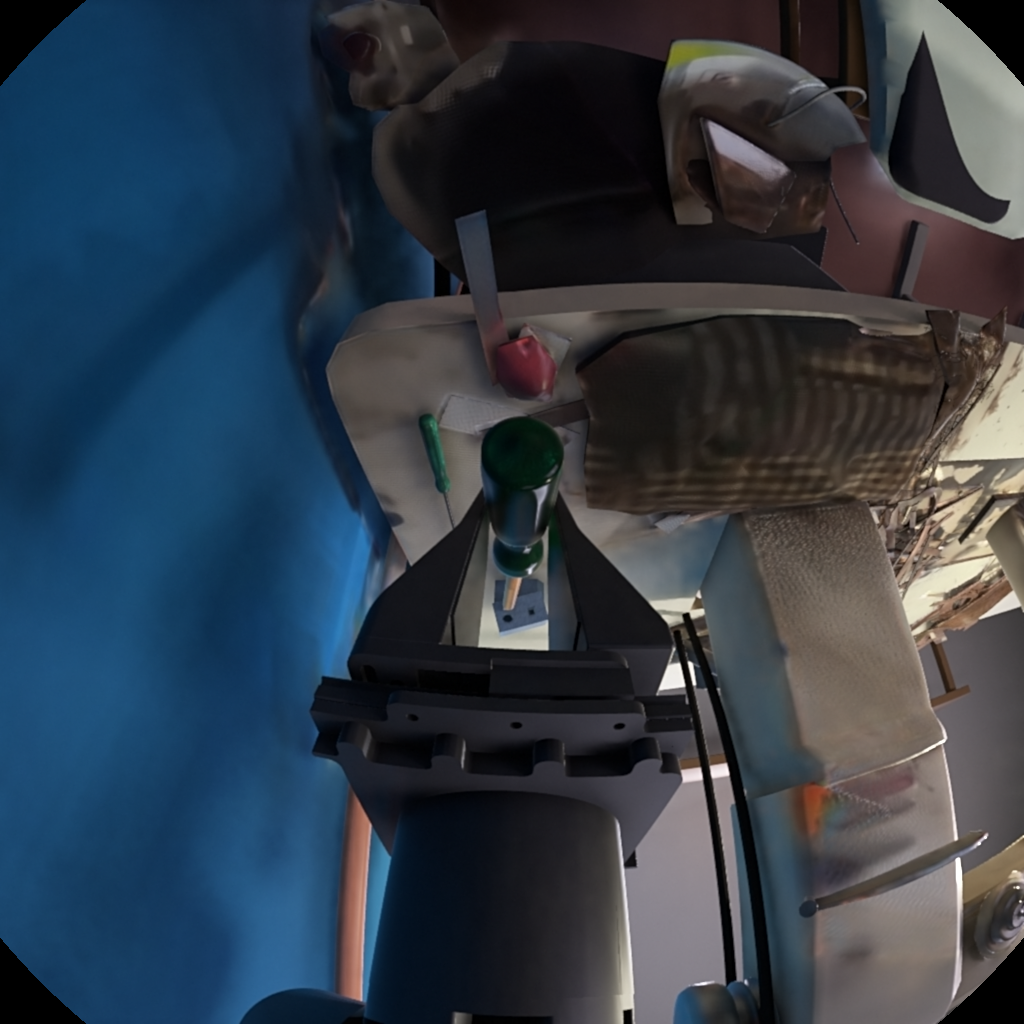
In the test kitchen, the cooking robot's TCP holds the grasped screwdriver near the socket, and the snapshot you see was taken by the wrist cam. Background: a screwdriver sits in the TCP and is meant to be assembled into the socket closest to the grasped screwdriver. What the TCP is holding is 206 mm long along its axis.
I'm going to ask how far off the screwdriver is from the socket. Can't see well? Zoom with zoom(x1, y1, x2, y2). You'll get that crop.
zoom(440, 550, 540, 650)
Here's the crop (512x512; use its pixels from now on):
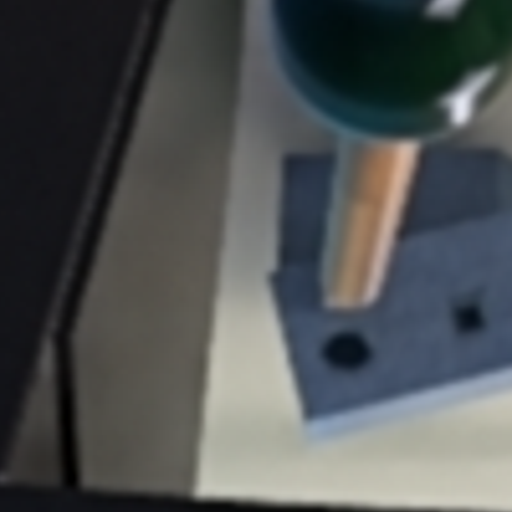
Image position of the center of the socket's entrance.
(345, 344)
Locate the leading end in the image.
(346, 301)
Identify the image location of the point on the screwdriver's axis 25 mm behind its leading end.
(349, 259)
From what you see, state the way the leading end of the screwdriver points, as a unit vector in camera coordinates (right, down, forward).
[-0.02, 0.41, 0.91]
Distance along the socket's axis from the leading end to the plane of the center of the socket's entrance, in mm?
Can't tell exactly from nearly end-on: about 0 to 29 mm. A side view would help.
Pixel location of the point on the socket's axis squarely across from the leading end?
(345, 343)
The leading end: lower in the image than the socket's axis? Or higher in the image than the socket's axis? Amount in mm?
6 mm higher
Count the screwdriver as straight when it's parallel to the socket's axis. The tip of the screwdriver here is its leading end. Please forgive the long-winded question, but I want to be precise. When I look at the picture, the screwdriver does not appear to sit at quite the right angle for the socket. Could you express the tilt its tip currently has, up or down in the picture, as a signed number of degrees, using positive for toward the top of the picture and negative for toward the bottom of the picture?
-4°
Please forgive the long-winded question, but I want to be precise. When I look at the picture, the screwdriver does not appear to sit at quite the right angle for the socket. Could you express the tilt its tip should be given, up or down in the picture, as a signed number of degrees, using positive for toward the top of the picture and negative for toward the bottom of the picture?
+4°
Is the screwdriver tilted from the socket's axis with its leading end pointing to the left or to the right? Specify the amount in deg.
1° left
